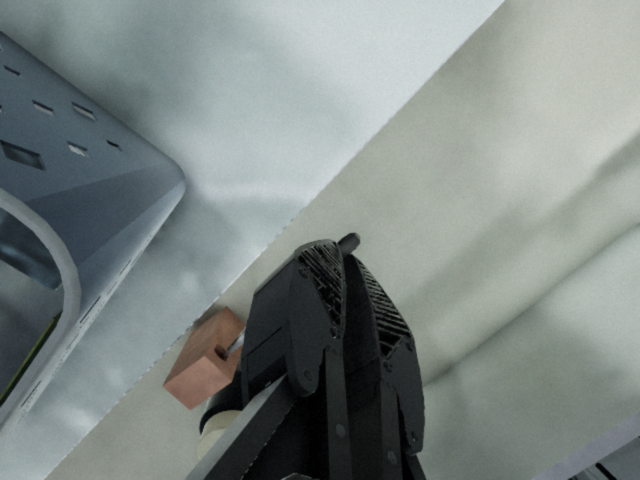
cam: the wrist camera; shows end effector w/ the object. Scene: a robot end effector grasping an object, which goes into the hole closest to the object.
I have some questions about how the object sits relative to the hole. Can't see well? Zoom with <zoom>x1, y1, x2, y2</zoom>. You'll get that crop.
<zoom>180, 300, 280, 400</zoom>
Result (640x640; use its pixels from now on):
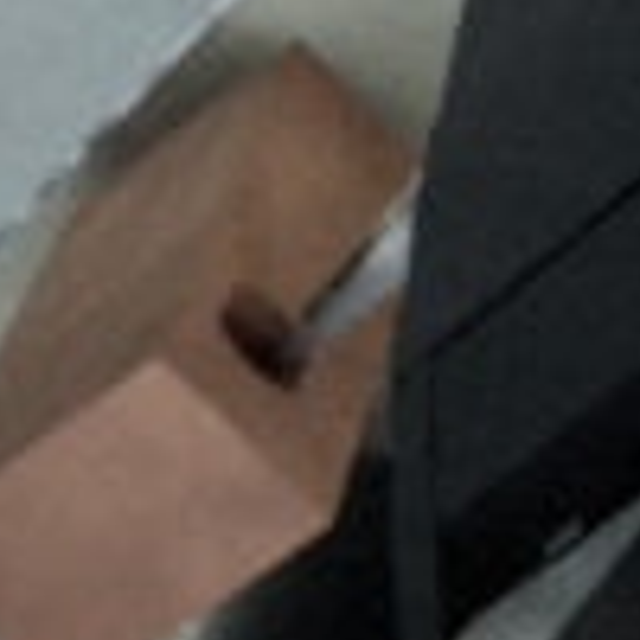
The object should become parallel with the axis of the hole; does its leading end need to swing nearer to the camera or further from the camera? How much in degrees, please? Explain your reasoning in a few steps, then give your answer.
If it were straight, the object would be seen about 57° from end-on
It's seen about 44° from end-on
Its back end leans 57 - 44 = 13° nearer to the camera, so its leading end points further from the camera
Answer: 13 degrees nearer
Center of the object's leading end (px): [293, 338]
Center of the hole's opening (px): [265, 337]
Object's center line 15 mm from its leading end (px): [378, 263]
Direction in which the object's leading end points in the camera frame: [-0.66, 0.61, 0.44]
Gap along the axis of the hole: 2.5 mm
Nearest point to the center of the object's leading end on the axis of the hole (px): [283, 324]
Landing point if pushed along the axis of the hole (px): [274, 351]
